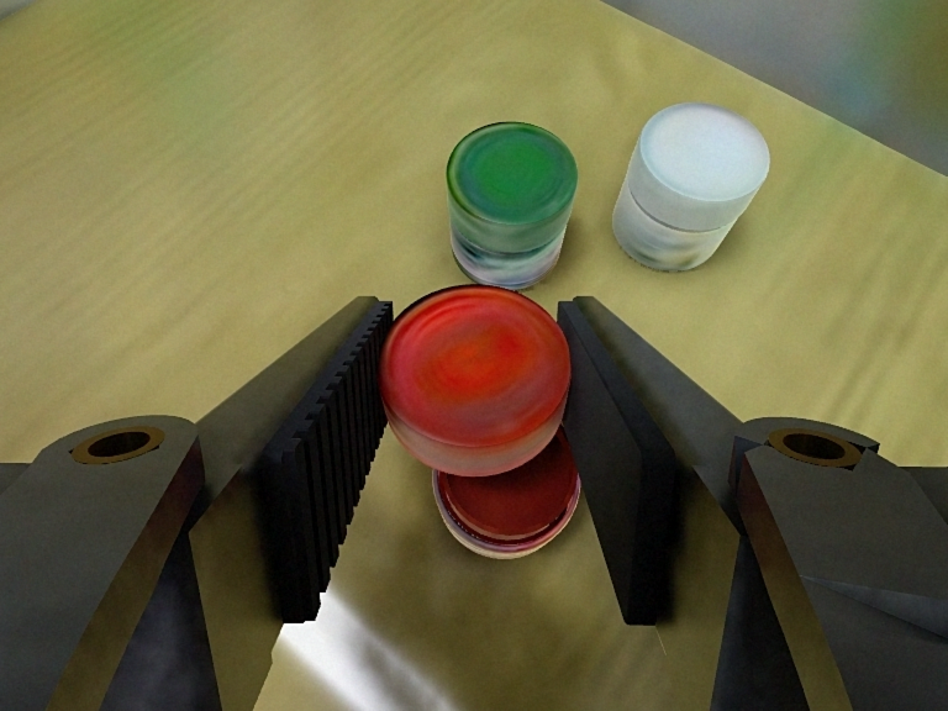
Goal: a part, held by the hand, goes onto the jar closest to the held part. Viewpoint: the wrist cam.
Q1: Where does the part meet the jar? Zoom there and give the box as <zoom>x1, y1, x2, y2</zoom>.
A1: <zoom>260, 270, 620, 630</zoom>
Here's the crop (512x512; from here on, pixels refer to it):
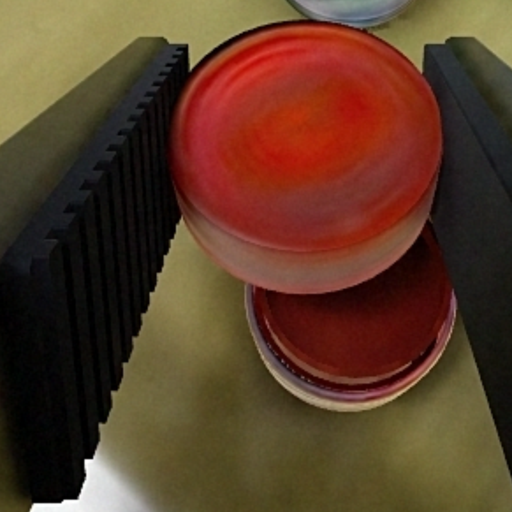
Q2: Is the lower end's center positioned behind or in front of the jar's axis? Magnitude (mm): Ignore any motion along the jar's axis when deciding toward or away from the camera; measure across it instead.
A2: Behind, 9.3 mm
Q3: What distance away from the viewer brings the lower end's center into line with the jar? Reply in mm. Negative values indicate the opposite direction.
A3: -9.3
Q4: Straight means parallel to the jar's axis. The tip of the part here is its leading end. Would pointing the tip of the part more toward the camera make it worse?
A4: Yes
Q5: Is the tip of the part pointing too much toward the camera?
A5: Yes
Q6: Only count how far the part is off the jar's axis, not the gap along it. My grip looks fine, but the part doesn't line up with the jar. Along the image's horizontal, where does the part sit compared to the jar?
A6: To the left of it.
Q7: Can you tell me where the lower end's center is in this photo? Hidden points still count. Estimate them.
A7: [305, 173]
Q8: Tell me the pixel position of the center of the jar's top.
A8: [354, 276]
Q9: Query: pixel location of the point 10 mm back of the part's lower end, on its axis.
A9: [304, 131]
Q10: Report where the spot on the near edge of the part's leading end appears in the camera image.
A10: [288, 294]
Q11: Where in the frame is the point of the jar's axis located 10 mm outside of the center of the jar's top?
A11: [359, 259]
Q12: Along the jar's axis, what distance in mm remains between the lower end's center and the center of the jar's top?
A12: Hard to tell from nearly end-on: probably 5 to 18 mm. A look from the side would help.
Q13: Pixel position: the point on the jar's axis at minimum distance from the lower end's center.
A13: [361, 249]
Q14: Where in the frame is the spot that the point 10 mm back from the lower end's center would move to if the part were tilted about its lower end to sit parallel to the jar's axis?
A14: [305, 144]
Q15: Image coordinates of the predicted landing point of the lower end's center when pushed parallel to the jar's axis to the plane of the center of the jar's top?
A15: [305, 207]
